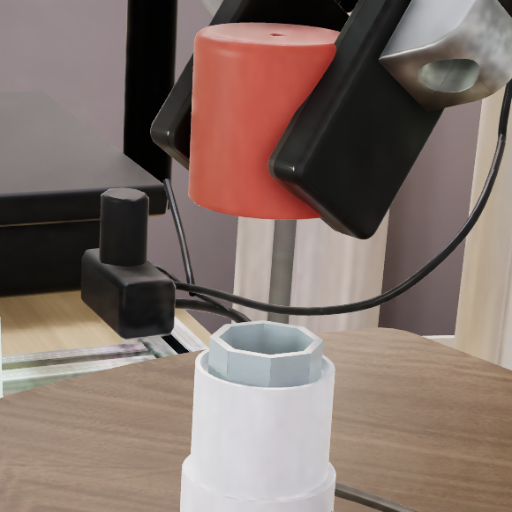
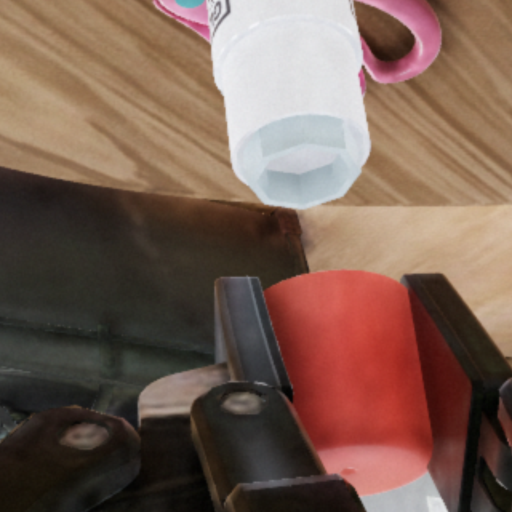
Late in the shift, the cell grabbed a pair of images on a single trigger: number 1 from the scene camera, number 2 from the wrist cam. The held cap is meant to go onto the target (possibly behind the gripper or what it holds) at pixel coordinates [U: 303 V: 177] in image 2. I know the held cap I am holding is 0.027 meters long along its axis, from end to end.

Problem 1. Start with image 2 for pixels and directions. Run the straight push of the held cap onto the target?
Yes. It's lined up and straight, so guide it straight on.
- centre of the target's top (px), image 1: (266, 338)
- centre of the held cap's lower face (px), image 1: (270, 199)
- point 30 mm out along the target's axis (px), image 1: (276, 162)
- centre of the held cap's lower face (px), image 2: (327, 311)
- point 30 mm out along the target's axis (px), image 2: (326, 338)
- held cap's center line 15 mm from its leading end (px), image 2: (338, 399)
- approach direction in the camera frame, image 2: [-0.06, -0.86, 0.50]
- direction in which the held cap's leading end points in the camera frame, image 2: [-0.05, -0.87, 0.50]
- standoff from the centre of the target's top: 24 mm
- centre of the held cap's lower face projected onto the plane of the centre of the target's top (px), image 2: (308, 184)
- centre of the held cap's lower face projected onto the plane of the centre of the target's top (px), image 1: (262, 342)
